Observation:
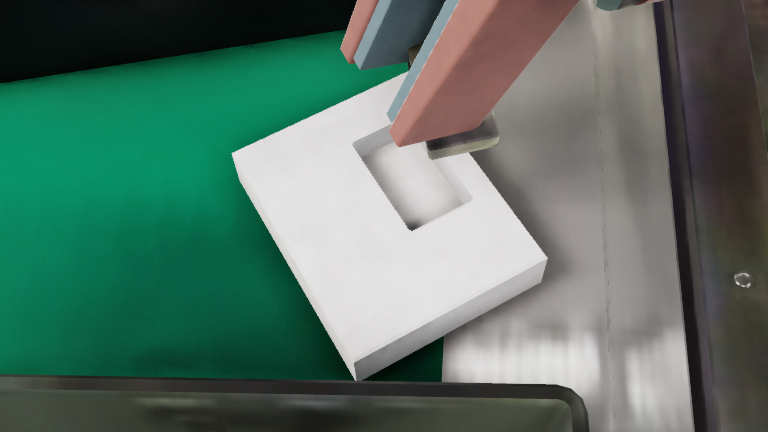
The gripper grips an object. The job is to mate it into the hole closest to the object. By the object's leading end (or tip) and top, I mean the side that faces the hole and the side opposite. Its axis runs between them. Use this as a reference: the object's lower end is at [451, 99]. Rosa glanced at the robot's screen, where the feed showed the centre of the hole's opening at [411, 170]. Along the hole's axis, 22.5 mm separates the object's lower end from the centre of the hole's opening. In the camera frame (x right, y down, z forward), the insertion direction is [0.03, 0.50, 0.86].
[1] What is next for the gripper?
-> Swing the object's top 3° to the right and 9° away from the viewer, pivoting on its leading end. Roll it 19° anticlockwise, as seen from its top. Move the object 8.6 mm to the left and 4.3 mm toward the viewer. Then slide it straight in.
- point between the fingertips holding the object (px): [414, 78]
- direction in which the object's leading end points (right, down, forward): [0.09, 0.36, 0.93]
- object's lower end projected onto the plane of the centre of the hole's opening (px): [447, 156]
